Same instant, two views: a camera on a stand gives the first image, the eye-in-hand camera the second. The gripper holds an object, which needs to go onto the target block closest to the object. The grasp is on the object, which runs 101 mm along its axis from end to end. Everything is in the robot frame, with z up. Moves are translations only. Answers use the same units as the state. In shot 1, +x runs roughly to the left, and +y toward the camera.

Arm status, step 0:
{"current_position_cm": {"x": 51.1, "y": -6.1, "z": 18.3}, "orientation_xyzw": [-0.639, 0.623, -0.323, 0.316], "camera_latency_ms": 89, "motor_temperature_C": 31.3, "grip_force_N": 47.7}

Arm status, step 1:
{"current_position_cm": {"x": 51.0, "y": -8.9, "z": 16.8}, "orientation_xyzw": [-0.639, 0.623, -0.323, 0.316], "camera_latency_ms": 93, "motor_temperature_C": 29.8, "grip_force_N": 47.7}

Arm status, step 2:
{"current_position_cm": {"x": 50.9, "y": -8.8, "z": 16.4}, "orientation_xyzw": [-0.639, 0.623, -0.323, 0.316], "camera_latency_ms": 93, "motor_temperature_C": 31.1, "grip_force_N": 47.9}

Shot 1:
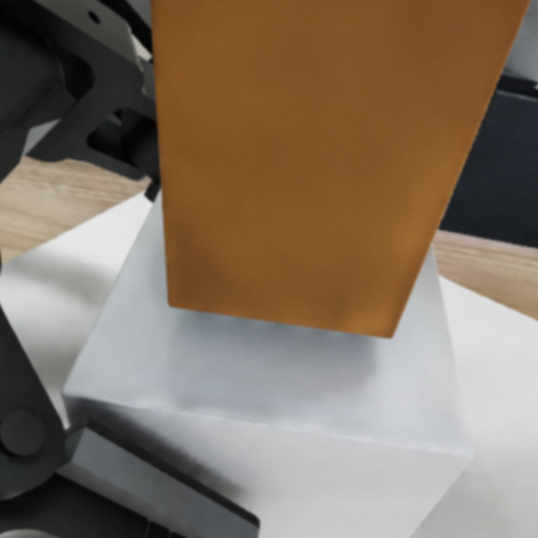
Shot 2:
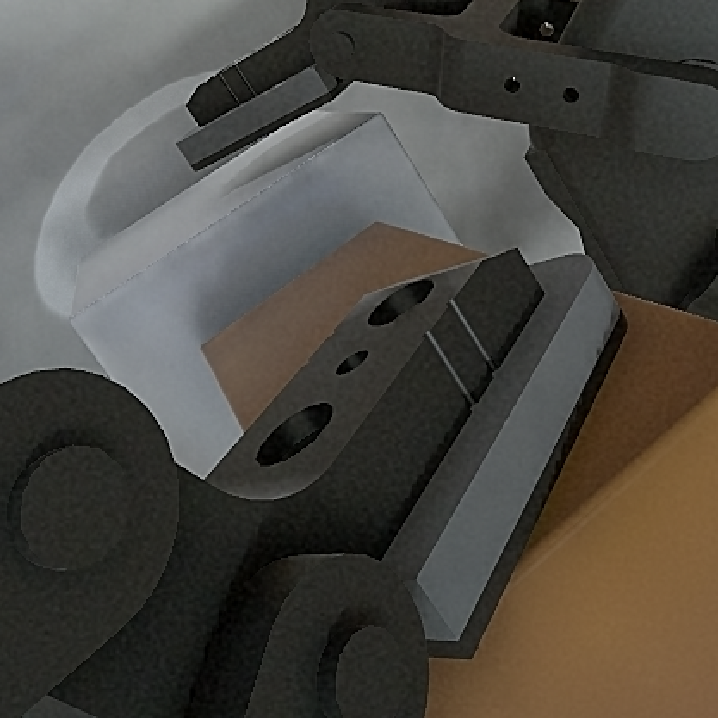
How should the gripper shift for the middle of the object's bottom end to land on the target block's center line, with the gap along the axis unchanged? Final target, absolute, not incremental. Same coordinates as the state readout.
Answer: {"x": 50.8, "y": -7.9, "z": 16.4}
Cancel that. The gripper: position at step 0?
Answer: {"x": 51.1, "y": -6.1, "z": 18.3}
